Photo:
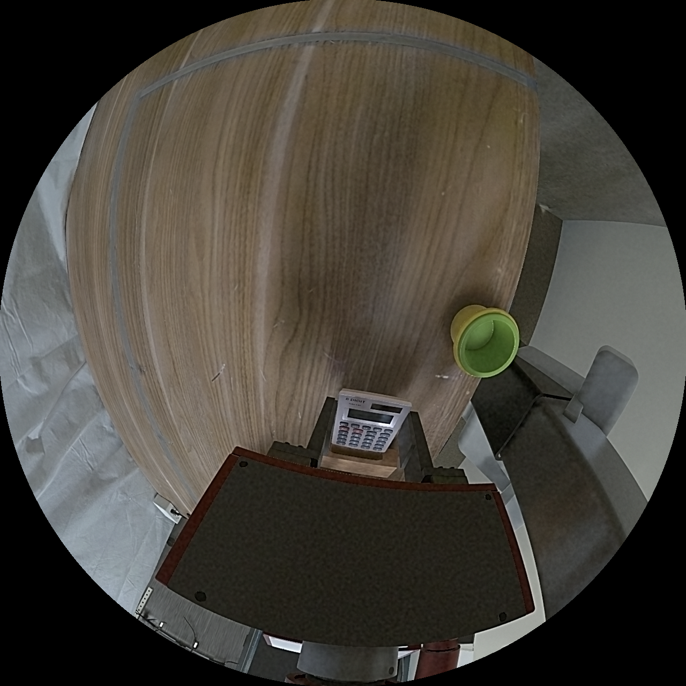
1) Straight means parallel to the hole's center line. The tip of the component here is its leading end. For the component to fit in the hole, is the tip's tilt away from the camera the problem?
No
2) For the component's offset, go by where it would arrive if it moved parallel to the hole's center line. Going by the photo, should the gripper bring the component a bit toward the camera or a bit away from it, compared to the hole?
A bit toward the camera, 4.2 mm.
